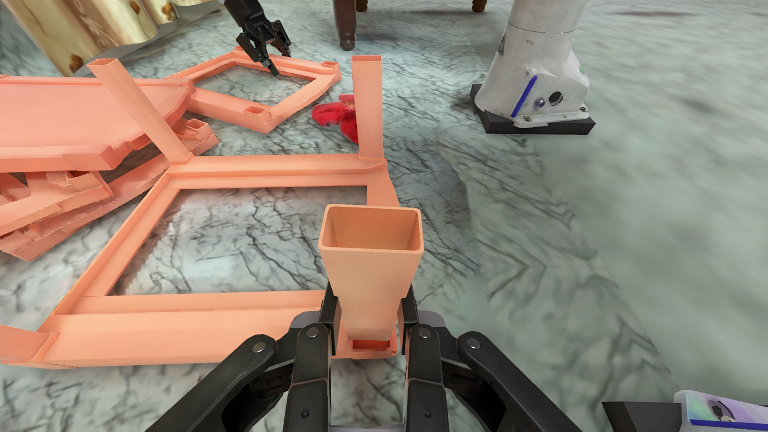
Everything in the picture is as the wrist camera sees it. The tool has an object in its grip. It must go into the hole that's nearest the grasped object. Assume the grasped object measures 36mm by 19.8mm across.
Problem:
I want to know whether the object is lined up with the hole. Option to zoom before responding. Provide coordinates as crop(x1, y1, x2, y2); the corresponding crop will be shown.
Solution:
crop(300, 230, 440, 370)
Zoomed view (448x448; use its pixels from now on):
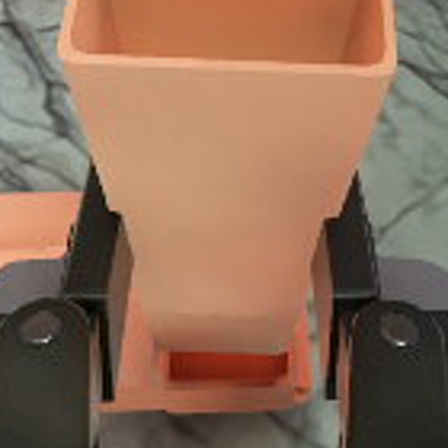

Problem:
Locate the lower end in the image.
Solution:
(222, 312)

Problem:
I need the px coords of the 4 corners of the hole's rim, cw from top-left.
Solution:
(161, 304), (288, 300), (291, 379), (157, 383)

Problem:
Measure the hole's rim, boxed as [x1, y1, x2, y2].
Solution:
[157, 300, 291, 383]

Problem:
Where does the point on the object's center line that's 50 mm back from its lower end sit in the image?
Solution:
(224, 261)

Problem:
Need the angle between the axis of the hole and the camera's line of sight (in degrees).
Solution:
12°

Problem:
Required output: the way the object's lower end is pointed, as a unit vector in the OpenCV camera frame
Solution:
[-0.05, 0.60, 0.80]

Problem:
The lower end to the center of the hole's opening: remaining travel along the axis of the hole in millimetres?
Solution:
Can't tell exactly when looking along the axis: probably 0 to 24 mm. A side view would help.

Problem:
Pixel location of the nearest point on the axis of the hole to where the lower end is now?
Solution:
(222, 332)

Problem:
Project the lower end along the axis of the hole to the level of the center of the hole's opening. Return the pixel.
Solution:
(224, 322)

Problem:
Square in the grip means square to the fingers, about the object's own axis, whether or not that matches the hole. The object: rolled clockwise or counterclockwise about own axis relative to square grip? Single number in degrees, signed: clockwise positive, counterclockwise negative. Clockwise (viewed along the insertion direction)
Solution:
2

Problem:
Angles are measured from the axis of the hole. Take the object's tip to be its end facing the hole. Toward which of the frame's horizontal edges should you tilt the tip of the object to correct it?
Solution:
Toward the bottom edge

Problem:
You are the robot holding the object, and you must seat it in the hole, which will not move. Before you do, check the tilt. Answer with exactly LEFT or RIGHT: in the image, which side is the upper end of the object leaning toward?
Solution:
RIGHT

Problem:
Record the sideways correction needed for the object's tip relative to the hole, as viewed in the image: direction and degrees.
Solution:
Right, 3°

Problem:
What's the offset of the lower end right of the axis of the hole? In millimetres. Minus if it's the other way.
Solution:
-0.3

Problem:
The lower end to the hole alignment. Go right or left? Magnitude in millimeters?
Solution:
Right, 0.3 mm

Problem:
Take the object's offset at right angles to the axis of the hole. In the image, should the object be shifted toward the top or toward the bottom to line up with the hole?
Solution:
Toward the bottom
